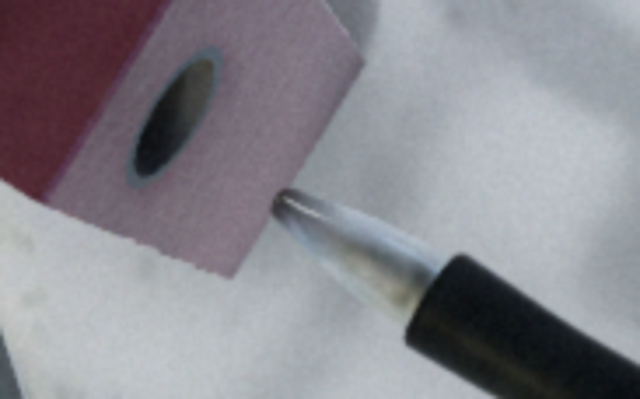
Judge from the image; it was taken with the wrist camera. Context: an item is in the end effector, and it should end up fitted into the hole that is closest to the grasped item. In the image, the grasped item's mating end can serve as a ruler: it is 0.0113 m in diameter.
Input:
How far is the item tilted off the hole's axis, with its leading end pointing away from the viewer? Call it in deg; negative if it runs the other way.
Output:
0
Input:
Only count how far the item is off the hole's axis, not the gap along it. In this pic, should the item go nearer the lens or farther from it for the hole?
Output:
Nearer
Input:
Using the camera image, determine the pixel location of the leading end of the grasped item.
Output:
(277, 199)
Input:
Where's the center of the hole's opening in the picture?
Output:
(175, 118)
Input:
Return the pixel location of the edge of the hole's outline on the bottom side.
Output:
(139, 176)
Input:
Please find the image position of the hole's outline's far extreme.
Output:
(193, 129)
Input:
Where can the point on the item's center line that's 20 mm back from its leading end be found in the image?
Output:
(439, 300)
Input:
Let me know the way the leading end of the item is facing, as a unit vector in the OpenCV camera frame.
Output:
[-0.84, -0.52, 0.18]
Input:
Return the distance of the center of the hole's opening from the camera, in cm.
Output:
17.6 cm
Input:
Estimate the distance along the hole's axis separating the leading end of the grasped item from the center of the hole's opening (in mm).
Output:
11.3
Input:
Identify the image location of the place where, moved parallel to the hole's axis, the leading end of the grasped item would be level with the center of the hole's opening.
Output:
(187, 144)
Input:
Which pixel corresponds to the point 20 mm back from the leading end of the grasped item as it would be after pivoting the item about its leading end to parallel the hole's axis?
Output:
(440, 299)
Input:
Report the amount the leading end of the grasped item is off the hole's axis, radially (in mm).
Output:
8.1
